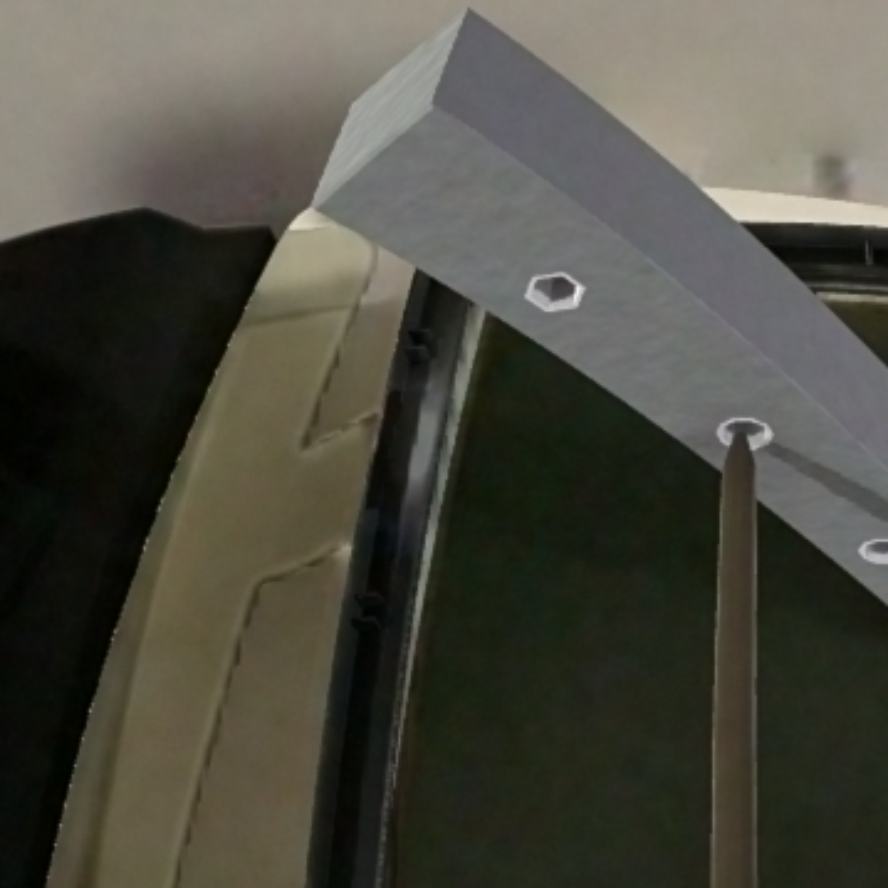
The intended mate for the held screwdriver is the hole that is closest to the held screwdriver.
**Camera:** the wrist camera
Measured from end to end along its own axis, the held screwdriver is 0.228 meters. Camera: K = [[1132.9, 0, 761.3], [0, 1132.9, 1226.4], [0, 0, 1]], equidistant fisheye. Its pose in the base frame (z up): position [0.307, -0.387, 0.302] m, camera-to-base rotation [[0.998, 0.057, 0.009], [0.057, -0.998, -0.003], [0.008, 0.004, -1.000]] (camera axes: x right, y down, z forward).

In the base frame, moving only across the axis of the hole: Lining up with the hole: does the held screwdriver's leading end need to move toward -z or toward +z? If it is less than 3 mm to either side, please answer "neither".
neither

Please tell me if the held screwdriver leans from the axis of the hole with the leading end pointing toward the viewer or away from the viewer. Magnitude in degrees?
away, 15°

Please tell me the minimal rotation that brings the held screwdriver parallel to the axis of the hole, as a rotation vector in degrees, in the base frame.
[15, 1, -1]

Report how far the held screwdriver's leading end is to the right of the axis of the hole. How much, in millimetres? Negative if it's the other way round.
-1

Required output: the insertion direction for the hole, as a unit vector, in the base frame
[-0.03, 1.00, 0.00]

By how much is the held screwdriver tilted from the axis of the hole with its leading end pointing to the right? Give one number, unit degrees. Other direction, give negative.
-1

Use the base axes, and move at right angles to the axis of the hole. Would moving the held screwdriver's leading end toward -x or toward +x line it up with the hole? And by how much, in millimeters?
+x, 1 mm

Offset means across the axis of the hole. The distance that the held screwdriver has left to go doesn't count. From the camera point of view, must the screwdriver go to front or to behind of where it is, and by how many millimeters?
To behind, 2 mm
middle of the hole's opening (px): (744, 434)
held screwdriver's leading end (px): (740, 437)
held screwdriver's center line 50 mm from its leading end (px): (737, 635)
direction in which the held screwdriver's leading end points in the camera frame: [0.00, -0.97, 0.26]
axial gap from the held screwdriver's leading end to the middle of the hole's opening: 2 mm
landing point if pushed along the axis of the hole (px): (740, 428)
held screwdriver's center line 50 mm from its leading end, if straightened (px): (730, 686)
